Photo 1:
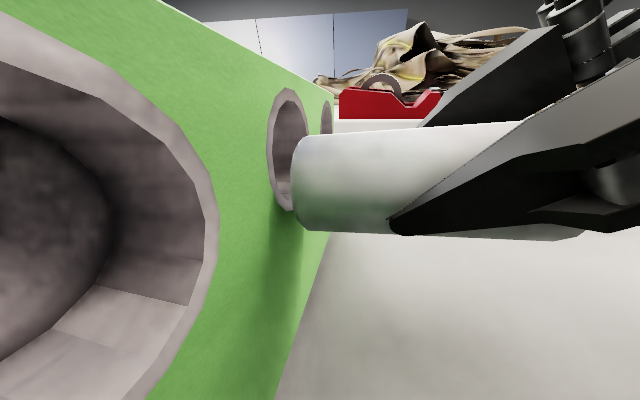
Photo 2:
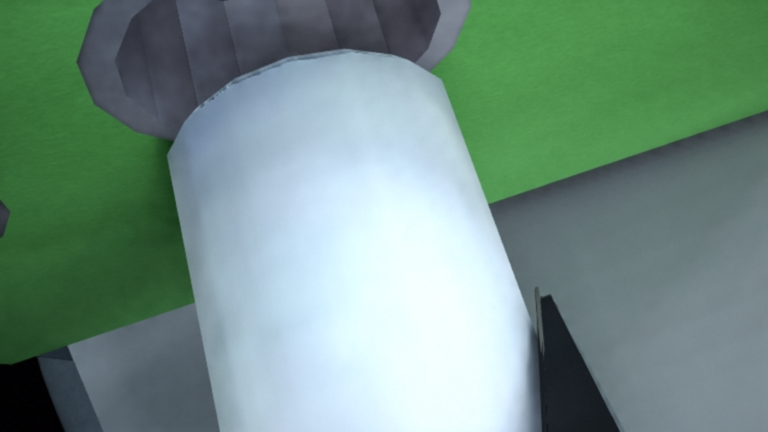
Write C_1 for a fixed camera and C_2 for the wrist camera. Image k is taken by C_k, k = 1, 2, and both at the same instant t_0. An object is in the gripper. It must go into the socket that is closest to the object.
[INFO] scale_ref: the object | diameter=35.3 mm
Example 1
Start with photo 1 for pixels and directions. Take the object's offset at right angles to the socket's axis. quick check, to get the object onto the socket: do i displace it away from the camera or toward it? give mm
toward the camera, 1.1 mm
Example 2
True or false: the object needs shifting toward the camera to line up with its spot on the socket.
True
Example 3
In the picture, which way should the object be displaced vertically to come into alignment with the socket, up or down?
Up
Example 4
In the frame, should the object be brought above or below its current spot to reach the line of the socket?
Above
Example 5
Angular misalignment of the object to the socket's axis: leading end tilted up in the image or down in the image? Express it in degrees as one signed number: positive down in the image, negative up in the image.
3.8
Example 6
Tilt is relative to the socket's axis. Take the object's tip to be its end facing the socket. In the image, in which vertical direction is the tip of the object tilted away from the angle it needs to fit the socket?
Down
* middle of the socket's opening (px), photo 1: (294, 153)
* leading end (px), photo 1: (304, 184)
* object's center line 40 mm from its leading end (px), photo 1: (415, 182)
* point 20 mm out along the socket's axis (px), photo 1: (346, 155)
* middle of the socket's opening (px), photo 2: (285, 54)
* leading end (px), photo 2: (309, 128)
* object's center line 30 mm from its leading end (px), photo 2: (373, 355)
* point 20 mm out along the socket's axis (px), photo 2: (328, 214)
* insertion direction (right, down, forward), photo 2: [-0.27, -0.91, 0.31]
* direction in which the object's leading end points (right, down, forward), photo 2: [-0.27, -0.89, 0.37]
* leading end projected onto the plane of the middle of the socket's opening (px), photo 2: (301, 99)
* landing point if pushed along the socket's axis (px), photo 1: (294, 183)
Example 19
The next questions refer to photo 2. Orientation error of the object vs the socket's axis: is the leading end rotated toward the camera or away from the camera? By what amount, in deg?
away, 3.8 degrees
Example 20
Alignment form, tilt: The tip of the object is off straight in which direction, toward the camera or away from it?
The tip is off straight by 3.8° away from the camera.
